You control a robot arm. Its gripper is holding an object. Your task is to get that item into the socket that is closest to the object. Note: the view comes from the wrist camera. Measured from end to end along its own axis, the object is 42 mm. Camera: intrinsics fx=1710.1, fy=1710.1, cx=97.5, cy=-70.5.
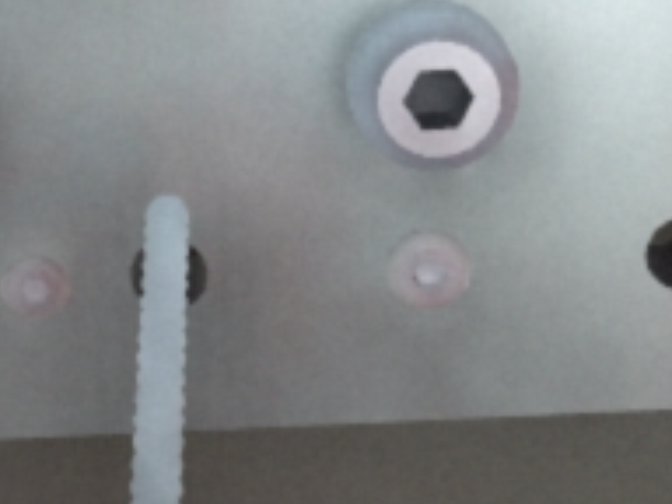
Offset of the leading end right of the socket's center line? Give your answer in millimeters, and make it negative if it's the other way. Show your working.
Leading end at (167, 208), socket at (169, 274)
Gap along the axis ≈ 5.0 mm
Pushed straight in, it lands at (168, 184)
Its miss has a component of 2.8 px left
Scale that way ≈ 12.62 px/mm
Offset = 2.8 / 12.62 = 0.2 mm
Answer: -0.2
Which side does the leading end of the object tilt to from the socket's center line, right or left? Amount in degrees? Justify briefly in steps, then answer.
Leading end at (167, 208)
20 mm back along its center line: (159, 406)
If it were straight, that would be at (164, 326)
The difference has a component of 3.5 px left
At about 15.33 px/mm, that's 3.5 / 15.33 = 0.2 mm
Its tail end leans asin(0.2 / 20) = 1° that way, so its leading end points right
Answer: 1° right
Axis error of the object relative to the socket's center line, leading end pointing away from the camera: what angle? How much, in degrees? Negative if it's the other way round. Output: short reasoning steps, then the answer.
Leading end at (167, 208)
20 mm back along its center line: (159, 406)
If it were straight, that would be at (164, 326)
The difference has a component of 87.3 px farther from the camera
At about 14.07 px/mm, that's 87.3 / 14.07 = 6.2 mm
Its tail end leans asin(6.2 / 20) = 18° that way, so its leading end points closer to the camera
Answer: -18
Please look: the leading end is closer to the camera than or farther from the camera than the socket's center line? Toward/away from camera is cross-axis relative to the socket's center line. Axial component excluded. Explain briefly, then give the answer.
Leading end at (167, 208), socket at (169, 274)
Gap along the axis ≈ 5.0 mm
Pushed straight in, it lands at (168, 184)
Its miss has a component of 90.3 px closer to the camera
Scale that way ≈ 11.8 px/mm
Offset = 90.3 / 11.8 = 7.7 mm
Answer: Closer
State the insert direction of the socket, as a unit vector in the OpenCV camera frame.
[0.05, -0.22, 0.97]
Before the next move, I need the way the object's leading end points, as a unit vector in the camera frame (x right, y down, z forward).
[0.06, -0.51, 0.86]
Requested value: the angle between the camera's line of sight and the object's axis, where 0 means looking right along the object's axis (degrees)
40
